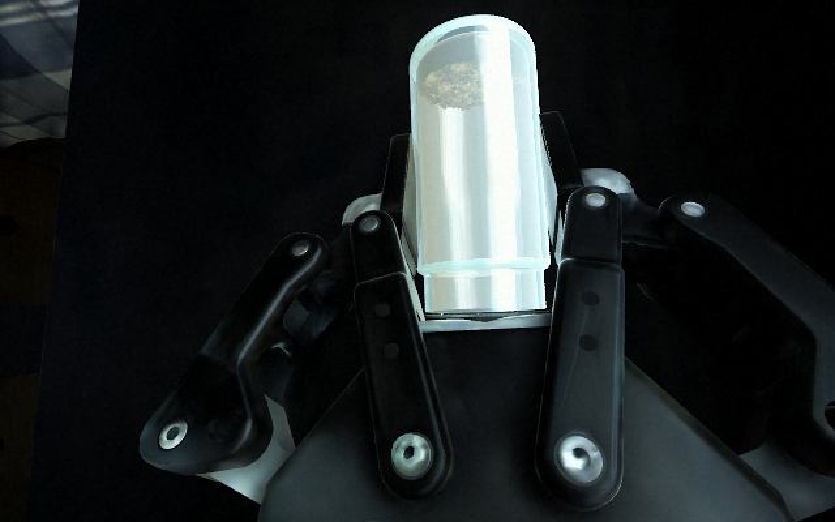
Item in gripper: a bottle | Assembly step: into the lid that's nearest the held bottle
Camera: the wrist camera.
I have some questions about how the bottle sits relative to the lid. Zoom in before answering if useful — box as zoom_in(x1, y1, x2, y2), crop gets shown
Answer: zoom_in(280, 0, 660, 380)
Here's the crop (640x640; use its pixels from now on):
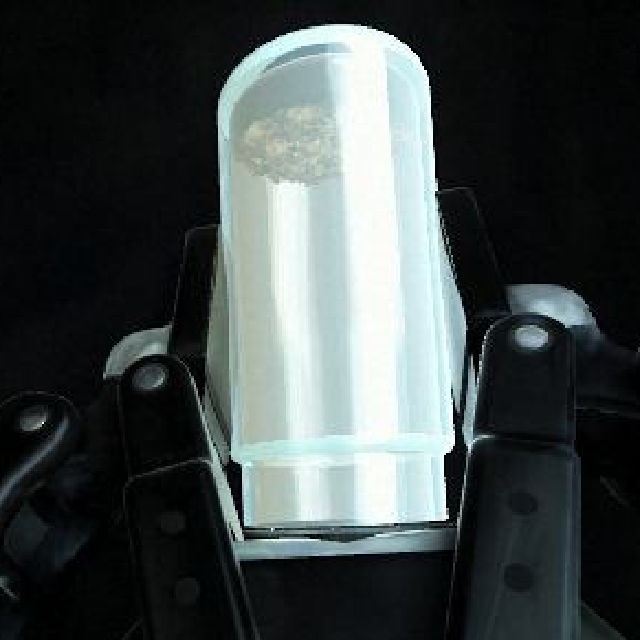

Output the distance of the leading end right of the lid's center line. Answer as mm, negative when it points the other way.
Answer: -2

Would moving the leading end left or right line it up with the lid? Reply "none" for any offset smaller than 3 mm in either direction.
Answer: none

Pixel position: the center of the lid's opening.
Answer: (353, 527)

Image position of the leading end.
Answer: (343, 522)

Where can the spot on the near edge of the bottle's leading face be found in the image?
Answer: (342, 527)

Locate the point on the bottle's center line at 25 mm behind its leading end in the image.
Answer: (335, 394)

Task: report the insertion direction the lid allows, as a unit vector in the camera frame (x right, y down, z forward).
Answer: [0.04, 0.99, -0.12]

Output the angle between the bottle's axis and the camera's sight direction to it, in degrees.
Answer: 88

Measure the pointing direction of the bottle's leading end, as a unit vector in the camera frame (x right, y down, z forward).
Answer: [0.04, 0.99, -0.09]

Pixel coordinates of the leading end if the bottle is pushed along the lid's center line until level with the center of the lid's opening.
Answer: (343, 528)

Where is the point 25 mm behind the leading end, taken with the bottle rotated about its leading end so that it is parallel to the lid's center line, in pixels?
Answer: (335, 395)

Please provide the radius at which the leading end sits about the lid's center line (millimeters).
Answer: 3
